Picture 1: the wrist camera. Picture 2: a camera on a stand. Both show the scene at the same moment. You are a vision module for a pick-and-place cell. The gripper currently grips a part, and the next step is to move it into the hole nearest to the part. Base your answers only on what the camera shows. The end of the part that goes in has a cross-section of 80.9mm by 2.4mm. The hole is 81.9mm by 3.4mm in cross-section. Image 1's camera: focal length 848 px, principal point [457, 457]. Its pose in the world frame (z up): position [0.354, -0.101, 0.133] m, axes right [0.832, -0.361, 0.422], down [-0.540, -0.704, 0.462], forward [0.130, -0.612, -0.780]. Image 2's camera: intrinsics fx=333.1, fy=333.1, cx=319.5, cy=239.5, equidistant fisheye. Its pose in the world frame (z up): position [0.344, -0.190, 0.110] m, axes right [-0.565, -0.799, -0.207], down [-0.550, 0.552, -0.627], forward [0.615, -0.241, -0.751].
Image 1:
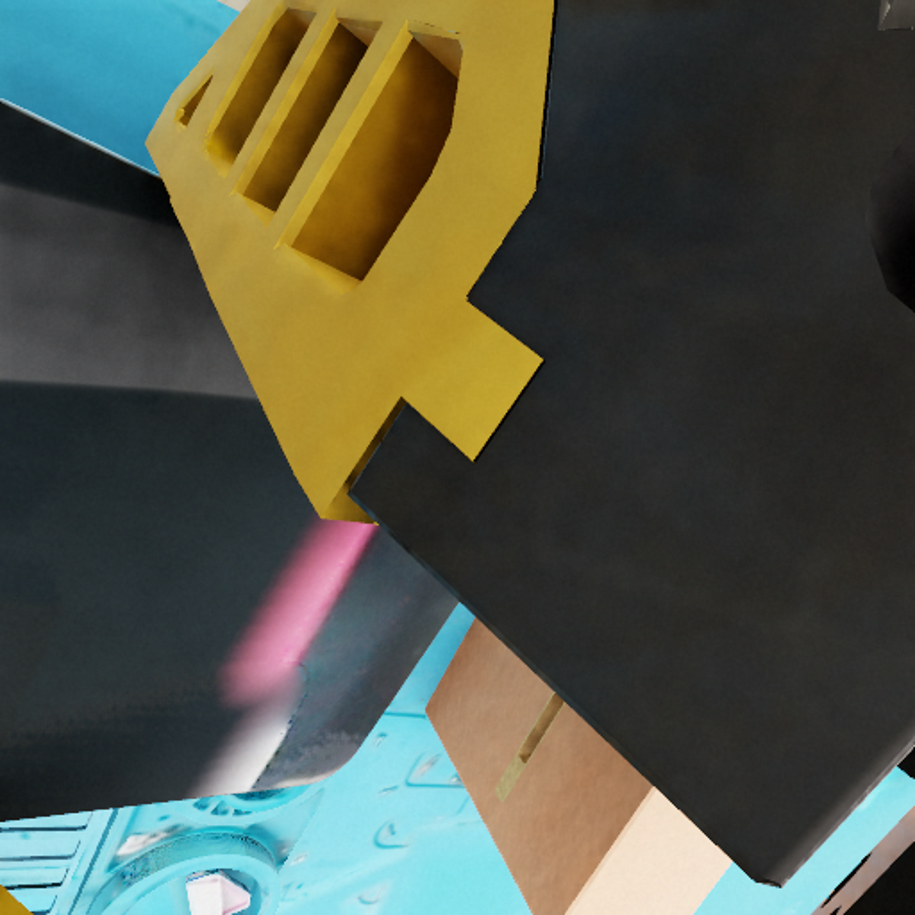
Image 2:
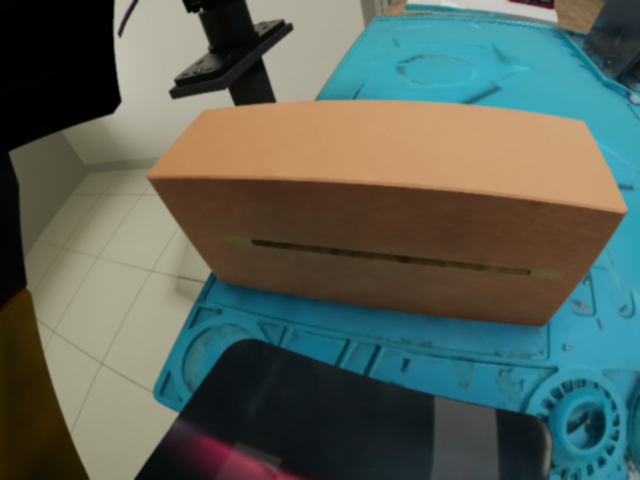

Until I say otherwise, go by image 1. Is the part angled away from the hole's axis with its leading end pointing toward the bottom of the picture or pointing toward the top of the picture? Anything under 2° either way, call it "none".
none
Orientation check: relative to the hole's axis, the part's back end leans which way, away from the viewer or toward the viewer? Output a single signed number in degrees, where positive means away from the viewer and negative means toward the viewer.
-14
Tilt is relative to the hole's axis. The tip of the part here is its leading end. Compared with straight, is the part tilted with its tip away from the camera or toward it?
It's tilted with its tip away from the camera.
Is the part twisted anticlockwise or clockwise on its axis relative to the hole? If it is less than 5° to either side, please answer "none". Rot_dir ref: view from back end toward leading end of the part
none
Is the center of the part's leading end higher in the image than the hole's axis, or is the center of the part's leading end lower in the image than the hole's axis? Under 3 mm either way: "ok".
lower
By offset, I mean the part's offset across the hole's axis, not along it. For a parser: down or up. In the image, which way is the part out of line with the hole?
down
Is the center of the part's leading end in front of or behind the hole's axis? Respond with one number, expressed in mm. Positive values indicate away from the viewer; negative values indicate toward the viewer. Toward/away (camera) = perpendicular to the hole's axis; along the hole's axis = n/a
+4.4
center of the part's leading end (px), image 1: [458, 598]
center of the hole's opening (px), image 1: [624, 592]
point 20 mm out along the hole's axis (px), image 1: [541, 578]
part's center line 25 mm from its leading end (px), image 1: [344, 586]
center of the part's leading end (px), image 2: [388, 382]
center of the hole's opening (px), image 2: [384, 257]
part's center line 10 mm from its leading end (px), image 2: [374, 421]
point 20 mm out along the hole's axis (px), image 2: [370, 324]
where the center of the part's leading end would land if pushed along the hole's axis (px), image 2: [410, 262]
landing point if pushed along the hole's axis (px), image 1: [602, 619]
